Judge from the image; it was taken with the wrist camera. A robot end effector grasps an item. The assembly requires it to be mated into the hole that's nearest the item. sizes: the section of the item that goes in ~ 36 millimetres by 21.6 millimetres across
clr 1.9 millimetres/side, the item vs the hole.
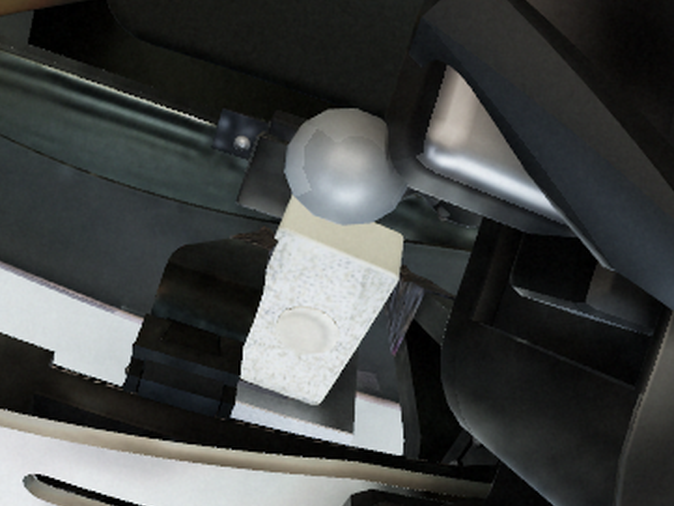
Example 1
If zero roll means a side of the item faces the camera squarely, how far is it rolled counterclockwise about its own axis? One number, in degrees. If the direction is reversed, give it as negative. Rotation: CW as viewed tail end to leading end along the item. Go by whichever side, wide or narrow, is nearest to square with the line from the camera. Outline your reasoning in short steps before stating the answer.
Across its leading end, its midline runs from (234, 353) to (323, 385)
Square to the camera, that would run from (235, 350) to (322, 388)
So it's rolled about 5° counterclockwise
So: 5
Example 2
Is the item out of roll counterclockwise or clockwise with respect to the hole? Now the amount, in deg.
3° clockwise
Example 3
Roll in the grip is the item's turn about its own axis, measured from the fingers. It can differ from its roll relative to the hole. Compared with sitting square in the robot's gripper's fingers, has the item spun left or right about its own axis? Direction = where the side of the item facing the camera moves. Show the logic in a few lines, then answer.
Across its leading end, its midline runs from (234, 353) to (323, 385)
Square in the fingers, that would run from (233, 358) to (323, 380)
So it's rolled about 8° left
So: Left
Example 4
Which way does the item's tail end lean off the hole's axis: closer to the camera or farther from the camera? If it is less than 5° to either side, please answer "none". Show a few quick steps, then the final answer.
Leading end at (278, 369)
50 mm back along its center line: (321, 275)
If it were straight, that would be at (318, 255)
The difference has a component of 14.6 px closer to the camera
At about 1.42 px/mm, that's 14.6 / 1.42 = 10.3 mm
Its tail end leans asin(10.3 / 50) = 12° that way, so its leading end points farther from the camera
So: Closer
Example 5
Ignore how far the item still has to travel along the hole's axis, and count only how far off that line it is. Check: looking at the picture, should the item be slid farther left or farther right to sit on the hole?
Farther left
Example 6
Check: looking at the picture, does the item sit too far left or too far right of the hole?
Too far right
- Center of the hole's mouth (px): (247, 365)
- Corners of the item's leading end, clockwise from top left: (242, 333), (328, 365), (317, 407), (225, 374)
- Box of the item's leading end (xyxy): [225, 333, 328, 407]
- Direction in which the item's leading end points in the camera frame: [-0.26, 0.80, 0.55]
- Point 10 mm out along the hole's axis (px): (253, 345)
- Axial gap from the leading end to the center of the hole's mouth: 4.0 mm
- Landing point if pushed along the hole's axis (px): (276, 377)
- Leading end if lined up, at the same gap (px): (249, 357)
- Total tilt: 12°
